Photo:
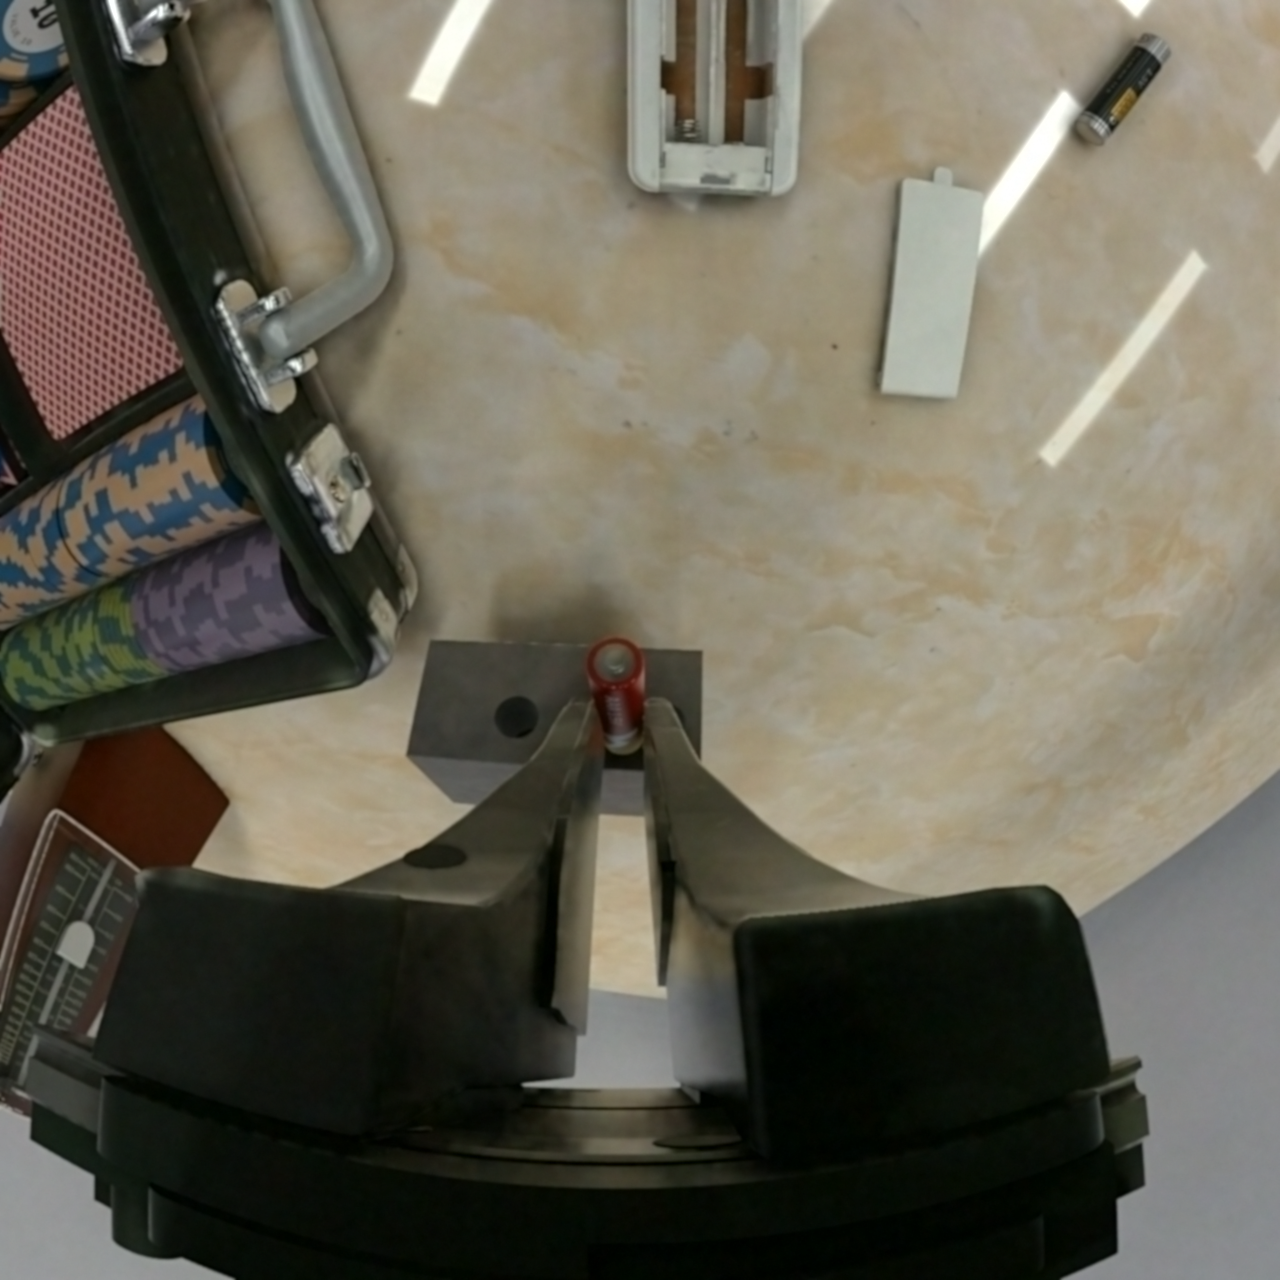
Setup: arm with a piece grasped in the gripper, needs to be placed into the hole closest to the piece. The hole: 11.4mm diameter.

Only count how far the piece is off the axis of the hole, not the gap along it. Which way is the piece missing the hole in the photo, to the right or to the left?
It's missing it to the left.
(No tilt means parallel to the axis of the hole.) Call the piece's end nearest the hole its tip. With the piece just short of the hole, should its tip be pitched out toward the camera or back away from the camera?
Out toward the camera
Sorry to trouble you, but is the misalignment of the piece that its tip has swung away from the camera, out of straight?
Yes
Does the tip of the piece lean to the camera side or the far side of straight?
It leans to the far side, by 4°.
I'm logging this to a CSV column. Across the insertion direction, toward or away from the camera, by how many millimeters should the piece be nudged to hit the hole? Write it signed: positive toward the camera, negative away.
-3.5
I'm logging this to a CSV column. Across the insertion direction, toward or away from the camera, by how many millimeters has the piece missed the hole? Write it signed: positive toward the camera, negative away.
3.5
